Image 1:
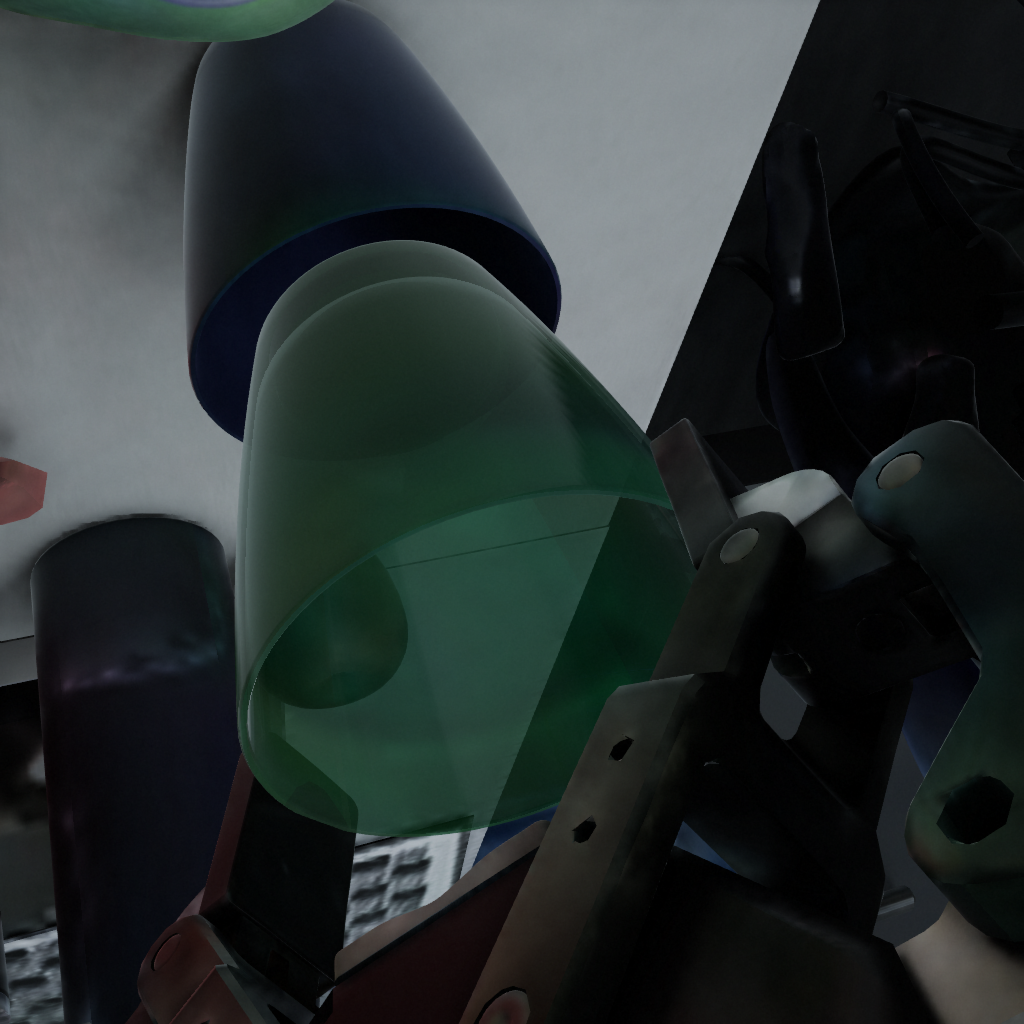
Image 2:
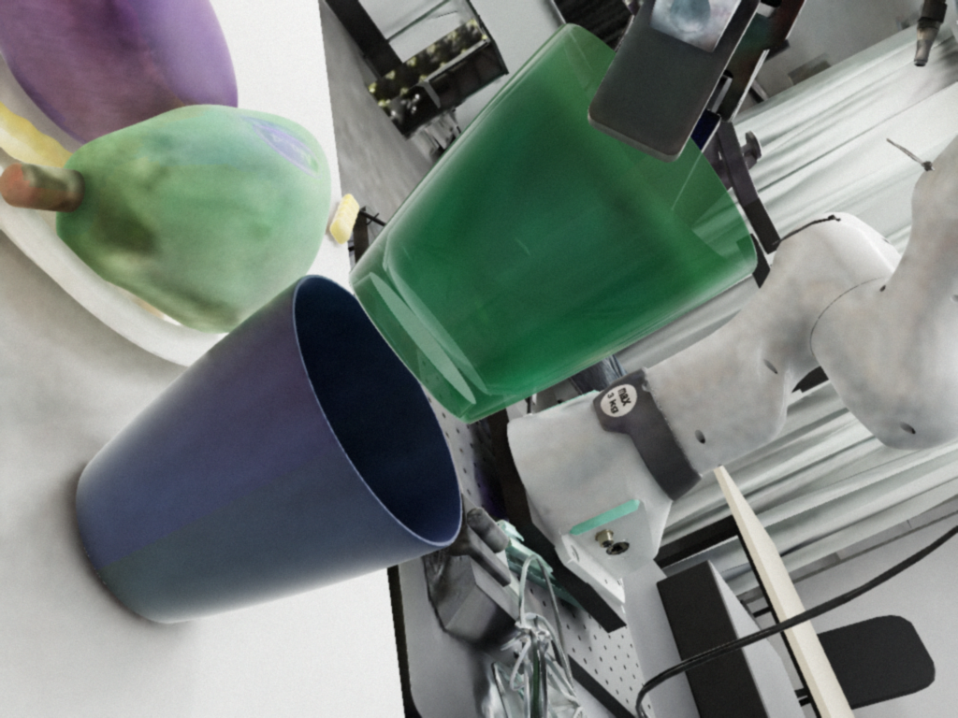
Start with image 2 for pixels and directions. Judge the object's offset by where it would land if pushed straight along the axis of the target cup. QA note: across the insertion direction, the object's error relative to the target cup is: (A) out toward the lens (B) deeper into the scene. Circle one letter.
B

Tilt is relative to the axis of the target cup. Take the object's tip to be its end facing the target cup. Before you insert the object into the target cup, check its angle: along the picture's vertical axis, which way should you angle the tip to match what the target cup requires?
Up

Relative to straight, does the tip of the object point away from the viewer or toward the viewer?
toward

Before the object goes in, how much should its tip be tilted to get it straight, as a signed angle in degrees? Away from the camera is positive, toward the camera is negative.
+10°

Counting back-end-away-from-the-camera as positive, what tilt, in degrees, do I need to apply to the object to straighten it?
-10 degrees

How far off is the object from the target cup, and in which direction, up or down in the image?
10 mm up

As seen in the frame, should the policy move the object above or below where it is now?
Below

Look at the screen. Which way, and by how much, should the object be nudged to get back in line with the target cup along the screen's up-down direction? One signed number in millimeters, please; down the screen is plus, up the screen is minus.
+10 mm
